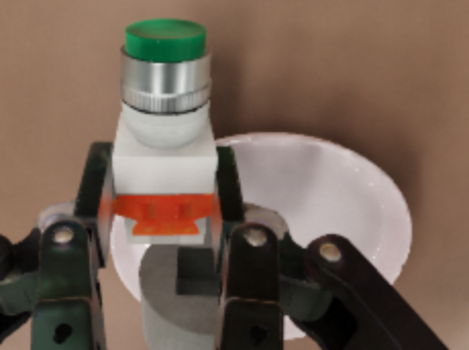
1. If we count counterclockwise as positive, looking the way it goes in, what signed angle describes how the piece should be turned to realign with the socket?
-5°
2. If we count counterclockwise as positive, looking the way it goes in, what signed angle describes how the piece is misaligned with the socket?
5°
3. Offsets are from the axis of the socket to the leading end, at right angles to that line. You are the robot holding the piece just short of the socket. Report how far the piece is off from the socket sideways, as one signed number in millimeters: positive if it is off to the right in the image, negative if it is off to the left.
-22.5 mm
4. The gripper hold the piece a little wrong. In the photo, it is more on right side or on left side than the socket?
Left side
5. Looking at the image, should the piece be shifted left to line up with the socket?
No
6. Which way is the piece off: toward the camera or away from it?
Toward the camera, 7.8 mm.
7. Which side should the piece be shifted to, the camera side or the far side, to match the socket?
The far side, 7.8 mm.
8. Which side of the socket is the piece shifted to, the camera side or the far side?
The camera side, 7.8 mm.
